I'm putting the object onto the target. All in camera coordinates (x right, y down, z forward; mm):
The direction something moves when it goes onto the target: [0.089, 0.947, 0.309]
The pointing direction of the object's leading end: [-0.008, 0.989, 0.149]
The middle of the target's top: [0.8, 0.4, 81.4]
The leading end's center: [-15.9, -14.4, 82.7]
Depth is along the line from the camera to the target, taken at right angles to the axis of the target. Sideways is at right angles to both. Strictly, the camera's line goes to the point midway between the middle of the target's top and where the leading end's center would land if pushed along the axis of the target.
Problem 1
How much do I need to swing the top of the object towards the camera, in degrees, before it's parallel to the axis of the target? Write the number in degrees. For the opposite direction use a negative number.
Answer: 9
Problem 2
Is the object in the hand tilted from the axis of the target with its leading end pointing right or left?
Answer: left
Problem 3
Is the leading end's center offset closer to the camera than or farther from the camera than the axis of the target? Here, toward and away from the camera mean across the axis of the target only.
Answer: farther
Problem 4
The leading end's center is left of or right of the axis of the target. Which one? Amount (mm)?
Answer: 14.7 mm left
